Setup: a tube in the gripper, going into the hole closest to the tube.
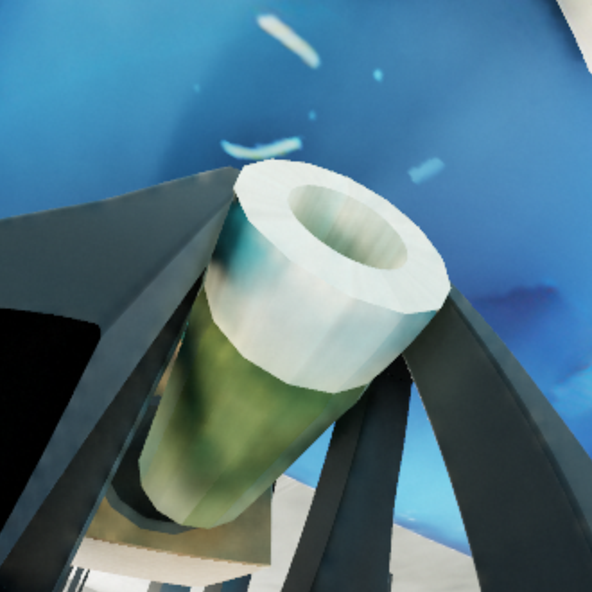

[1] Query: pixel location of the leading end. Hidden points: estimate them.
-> (198, 471)
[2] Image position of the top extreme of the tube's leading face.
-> (196, 419)
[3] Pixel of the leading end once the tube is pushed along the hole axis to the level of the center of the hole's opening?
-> (194, 474)
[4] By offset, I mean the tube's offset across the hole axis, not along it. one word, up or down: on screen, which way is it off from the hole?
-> down
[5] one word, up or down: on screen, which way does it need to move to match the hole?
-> up
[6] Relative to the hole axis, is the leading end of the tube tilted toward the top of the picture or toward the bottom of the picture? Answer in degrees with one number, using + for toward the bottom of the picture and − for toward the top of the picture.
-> 3.2
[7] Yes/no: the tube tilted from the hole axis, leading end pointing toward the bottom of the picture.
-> yes
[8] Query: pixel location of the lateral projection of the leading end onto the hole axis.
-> (169, 457)
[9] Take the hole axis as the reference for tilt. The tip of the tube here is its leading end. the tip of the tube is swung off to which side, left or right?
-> right
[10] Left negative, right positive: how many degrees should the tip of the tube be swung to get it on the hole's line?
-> -7.4°
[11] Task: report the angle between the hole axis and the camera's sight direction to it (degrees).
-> 28.5°
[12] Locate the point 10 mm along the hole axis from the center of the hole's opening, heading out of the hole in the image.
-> (182, 443)
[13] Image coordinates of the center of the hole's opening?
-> (165, 461)
